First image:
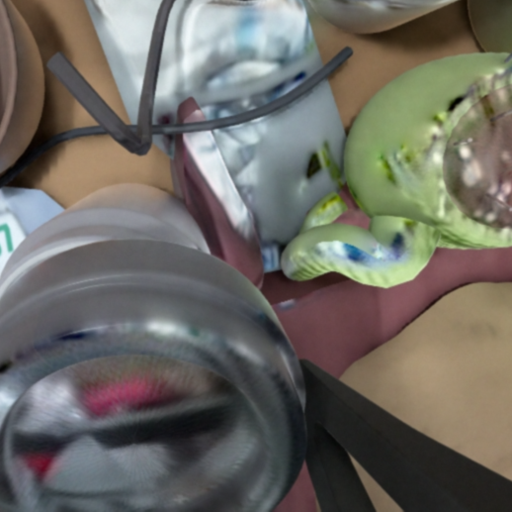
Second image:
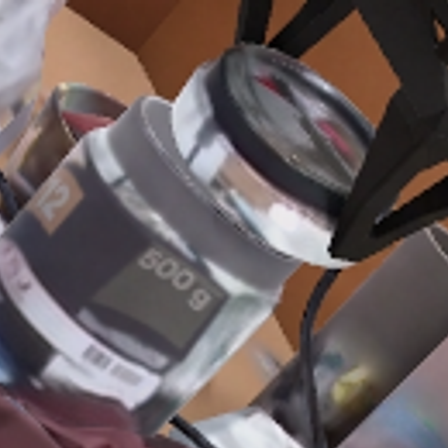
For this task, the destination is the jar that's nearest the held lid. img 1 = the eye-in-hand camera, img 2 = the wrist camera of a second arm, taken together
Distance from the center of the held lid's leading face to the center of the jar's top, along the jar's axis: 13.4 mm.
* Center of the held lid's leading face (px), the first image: (133, 370)
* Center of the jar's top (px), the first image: (97, 358)
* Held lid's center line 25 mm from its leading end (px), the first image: (133, 451)
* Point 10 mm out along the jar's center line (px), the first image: (91, 375)
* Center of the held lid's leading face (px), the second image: (274, 179)
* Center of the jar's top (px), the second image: (227, 177)
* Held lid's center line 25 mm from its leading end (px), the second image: (311, 130)
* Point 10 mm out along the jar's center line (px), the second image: (244, 158)
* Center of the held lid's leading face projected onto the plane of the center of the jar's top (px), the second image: (250, 205)
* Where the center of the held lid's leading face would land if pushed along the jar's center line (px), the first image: (137, 347)
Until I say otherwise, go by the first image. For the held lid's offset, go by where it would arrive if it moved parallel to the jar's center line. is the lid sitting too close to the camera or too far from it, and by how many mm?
too close to the camera, 7.2 mm
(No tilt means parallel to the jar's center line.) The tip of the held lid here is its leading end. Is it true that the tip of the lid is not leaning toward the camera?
No
